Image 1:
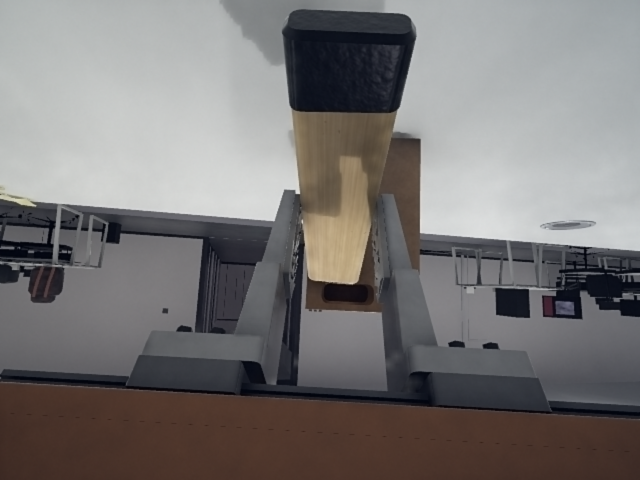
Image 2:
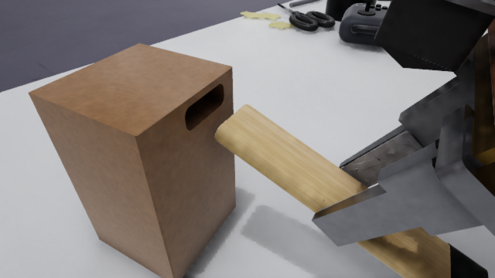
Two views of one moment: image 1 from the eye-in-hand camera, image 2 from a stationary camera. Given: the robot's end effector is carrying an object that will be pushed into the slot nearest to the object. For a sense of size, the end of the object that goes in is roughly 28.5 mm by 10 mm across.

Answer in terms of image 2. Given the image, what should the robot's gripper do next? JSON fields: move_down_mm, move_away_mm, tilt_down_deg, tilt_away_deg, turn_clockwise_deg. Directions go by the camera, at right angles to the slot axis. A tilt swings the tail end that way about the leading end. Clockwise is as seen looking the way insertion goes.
{"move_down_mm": -2.6, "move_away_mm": -13.3, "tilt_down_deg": -17, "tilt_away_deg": -13, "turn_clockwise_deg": -2}
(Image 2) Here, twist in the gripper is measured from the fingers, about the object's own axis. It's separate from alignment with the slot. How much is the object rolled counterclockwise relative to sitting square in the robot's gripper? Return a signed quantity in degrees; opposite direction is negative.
-2
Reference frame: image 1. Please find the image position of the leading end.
(333, 275)
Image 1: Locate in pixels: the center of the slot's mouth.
(347, 293)
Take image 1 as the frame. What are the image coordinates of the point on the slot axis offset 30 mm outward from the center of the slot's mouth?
(349, 295)
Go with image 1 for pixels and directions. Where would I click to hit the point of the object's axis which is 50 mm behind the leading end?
(336, 229)
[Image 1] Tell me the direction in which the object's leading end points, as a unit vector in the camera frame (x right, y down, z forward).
[0.01, 0.49, 0.87]
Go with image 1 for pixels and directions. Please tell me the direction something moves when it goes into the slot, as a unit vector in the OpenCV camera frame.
[0.04, 0.14, 0.99]
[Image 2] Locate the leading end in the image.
(230, 119)
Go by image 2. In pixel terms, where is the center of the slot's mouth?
(206, 106)
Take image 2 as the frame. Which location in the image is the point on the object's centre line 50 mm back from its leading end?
(314, 180)
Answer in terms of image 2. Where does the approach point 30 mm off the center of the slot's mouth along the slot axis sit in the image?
(264, 124)
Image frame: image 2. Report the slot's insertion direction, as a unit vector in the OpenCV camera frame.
[-0.87, -0.30, 0.38]
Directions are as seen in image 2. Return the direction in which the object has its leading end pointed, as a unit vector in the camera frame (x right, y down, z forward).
[-0.80, -0.58, 0.14]
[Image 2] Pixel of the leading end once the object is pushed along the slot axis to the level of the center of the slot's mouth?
(217, 115)
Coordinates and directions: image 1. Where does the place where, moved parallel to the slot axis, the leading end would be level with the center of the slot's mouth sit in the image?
(333, 275)
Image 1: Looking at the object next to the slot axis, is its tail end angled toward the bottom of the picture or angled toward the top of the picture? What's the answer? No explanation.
Up
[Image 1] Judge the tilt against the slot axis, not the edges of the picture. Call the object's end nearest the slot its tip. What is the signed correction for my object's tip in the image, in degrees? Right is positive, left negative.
2°
